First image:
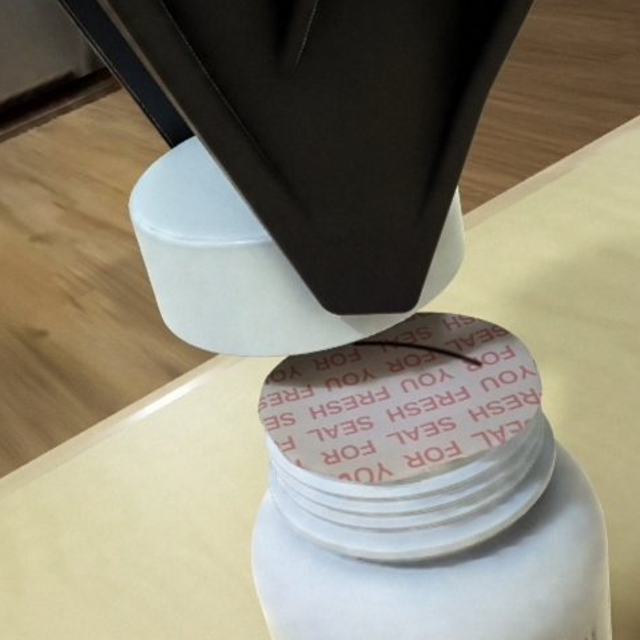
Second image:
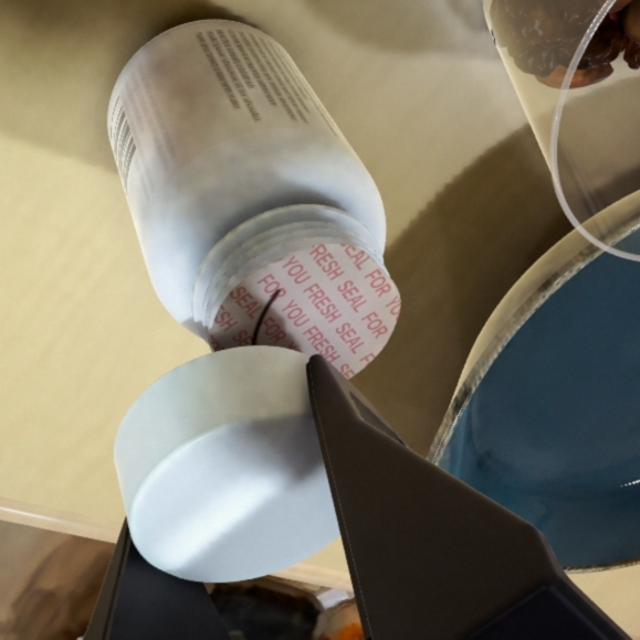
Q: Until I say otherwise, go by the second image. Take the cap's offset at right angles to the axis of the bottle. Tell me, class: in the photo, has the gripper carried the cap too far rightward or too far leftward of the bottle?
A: It has carried it too far leftward.

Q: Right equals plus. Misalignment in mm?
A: -20.8 mm

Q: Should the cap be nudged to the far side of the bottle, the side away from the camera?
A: No
